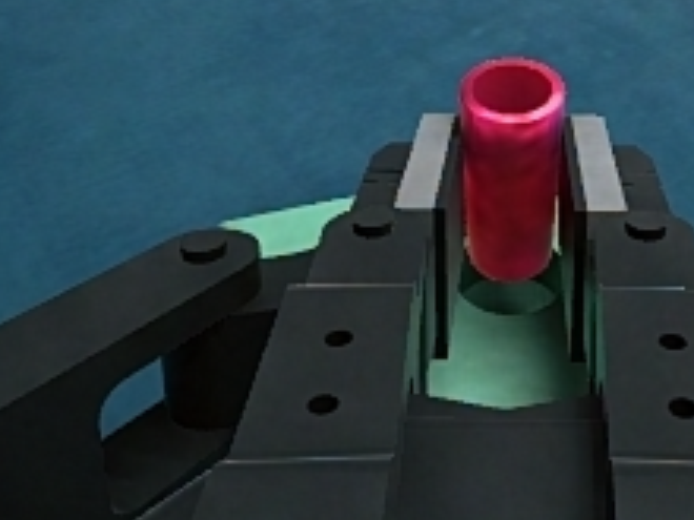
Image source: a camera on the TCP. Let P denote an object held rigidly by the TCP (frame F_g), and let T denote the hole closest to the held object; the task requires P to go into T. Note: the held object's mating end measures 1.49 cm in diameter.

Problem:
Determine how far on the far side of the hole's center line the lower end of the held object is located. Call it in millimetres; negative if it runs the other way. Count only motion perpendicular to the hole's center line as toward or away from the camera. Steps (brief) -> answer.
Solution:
Bottom at (510, 252), hole at (509, 272)
Gap along the axis ≈ 2.0 mm
Pushed straight in, it lands at (510, 260)
Its miss has a component of 11.7 px farther from the camera
Scale that way ≈ 4.16 px/mm
Offset = 11.7 / 4.16 = 2.8 mm
Answer: 2.8
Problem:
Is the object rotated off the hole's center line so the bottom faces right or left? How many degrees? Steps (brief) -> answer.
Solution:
Bottom at (510, 252)
30 mm back along its center line: (511, 117)
If it were straight, that would be at (515, 109)
The difference has a component of 3.0 px left
At about 6.44 px/mm, that's 3.0 / 6.44 = 0.5 mm
Its top leans asin(0.5 / 30) = 1° that way, so its bottom points right
Answer: 1° right
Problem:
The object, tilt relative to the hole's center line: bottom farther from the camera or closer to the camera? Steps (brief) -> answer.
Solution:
If it were straight, the object would be seen about 46° from end-on
It's seen about 43° from end-on
Its top leans 46 - 43 = 3° closer to the camera, so its bottom points farther from the camera
Answer: Farther
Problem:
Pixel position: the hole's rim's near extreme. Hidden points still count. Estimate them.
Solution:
(508, 315)
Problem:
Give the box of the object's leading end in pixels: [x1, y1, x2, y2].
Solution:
[468, 221, 552, 284]
